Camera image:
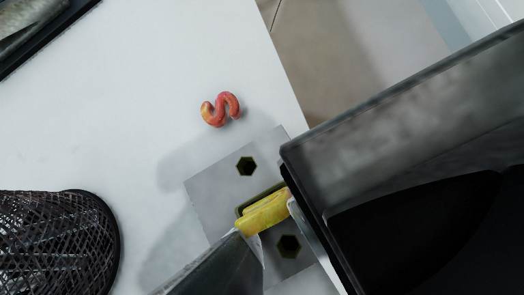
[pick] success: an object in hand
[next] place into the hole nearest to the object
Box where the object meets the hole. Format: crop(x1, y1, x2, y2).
crop(210, 140, 350, 280)
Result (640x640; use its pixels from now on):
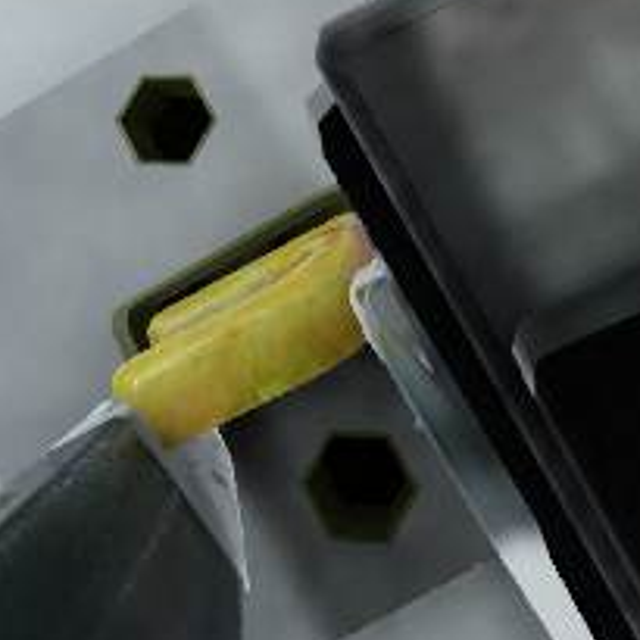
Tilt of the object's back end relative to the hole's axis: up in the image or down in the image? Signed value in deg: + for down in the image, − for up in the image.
13
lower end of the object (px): (270, 290)
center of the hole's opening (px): (257, 293)
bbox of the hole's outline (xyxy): [119, 182, 400, 405]
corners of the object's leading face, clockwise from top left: (154, 312), (354, 204), (390, 268), (187, 374)
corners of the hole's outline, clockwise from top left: (119, 313), (348, 182), (400, 272), (164, 405)
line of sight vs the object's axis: 16°
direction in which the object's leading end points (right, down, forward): [0.13, -0.01, 0.99]
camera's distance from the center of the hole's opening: 10.6 cm
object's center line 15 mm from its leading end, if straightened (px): (244, 296)
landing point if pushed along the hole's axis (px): (272, 290)
